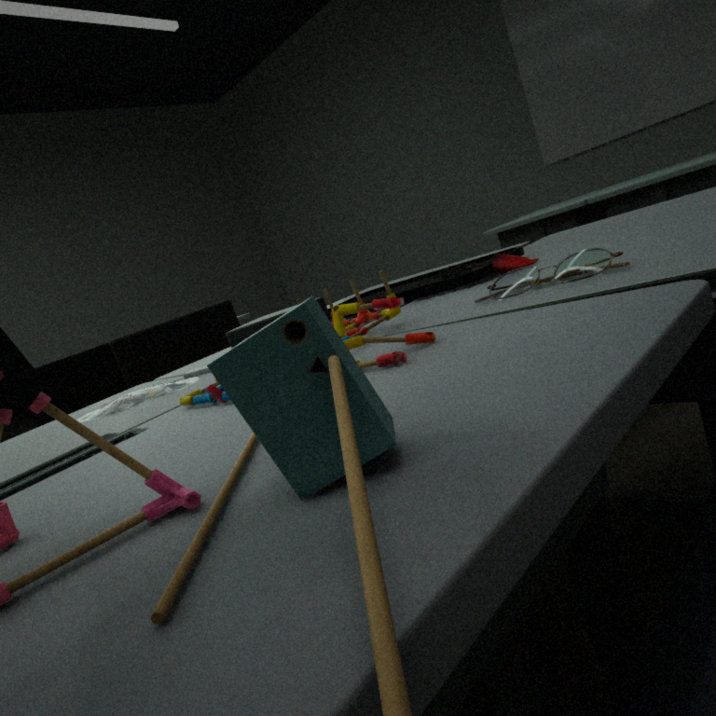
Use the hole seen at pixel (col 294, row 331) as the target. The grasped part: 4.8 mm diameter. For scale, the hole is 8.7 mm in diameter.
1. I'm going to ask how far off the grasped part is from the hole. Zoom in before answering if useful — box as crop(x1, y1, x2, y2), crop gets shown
crop(230, 280, 410, 460)
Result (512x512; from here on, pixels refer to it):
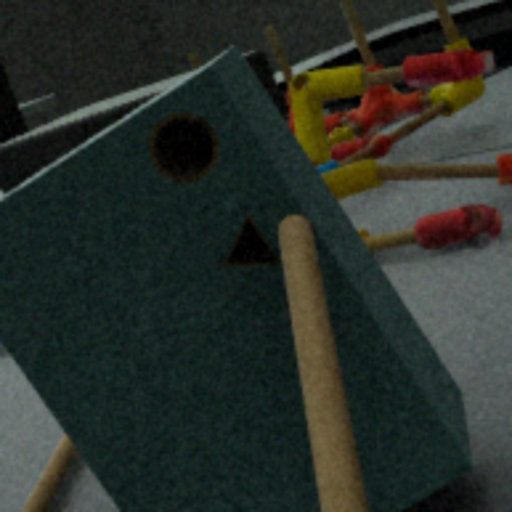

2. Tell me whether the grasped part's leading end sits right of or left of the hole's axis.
right

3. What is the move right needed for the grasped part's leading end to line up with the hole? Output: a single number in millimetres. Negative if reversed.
-17

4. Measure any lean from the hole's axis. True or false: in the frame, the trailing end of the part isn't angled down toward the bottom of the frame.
False

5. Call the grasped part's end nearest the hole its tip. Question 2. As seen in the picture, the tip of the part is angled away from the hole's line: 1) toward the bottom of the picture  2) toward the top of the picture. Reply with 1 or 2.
2

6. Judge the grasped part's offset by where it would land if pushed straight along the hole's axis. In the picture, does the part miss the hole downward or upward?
It misses downward in the picture.

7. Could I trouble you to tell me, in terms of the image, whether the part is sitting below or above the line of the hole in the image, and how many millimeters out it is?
Below, 10 mm

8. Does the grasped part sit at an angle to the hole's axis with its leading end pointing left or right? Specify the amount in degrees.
8° left

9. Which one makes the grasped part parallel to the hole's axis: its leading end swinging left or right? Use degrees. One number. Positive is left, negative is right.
-8

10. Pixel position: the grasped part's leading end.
[294, 229]

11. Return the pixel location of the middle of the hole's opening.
[183, 147]

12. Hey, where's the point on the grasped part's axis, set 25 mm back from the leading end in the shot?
[310, 315]

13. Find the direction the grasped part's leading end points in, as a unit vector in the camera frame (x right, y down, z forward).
[-0.12, -0.42, 0.90]

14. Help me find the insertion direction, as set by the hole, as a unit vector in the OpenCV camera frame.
[0.02, -0.19, 0.98]

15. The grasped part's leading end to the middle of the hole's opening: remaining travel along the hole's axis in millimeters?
Can't tell exactly from nearly end-on: about 0 to 23 mm. A side view would help.

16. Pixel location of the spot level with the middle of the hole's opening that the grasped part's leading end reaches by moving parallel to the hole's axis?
[299, 215]
